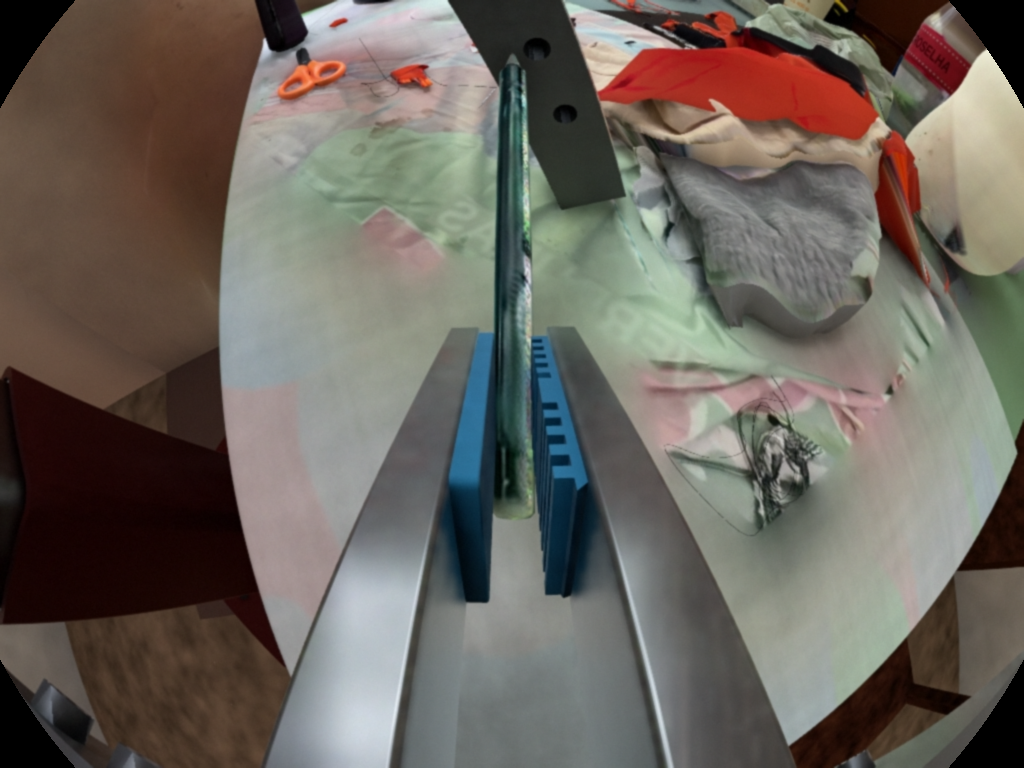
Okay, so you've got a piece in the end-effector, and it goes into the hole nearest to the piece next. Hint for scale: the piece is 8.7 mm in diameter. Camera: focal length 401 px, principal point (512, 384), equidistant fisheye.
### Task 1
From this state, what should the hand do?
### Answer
Swing the piece's back end 8° towards the camera, pivoting on its leading end. Move the piece 8.8 mm right and 0.8 mm away from the camera. Then push it straight in.

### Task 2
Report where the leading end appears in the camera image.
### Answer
(512, 53)

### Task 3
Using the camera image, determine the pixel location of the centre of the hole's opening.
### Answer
(537, 49)

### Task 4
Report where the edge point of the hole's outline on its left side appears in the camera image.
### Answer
(523, 49)

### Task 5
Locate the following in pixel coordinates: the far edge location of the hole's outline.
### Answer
(537, 60)

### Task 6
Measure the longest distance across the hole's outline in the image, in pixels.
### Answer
28 px

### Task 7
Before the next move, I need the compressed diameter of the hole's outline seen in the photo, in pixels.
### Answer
22 px

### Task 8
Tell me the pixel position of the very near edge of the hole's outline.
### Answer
(536, 37)

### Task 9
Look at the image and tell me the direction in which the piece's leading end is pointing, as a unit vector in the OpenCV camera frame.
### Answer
[0.00, -0.98, 0.19]

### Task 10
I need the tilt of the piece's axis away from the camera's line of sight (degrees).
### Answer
32°

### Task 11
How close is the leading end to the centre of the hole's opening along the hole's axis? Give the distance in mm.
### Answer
5.6 mm

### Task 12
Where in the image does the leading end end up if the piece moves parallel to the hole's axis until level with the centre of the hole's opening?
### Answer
(512, 48)

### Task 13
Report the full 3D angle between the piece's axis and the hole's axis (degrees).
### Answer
8°
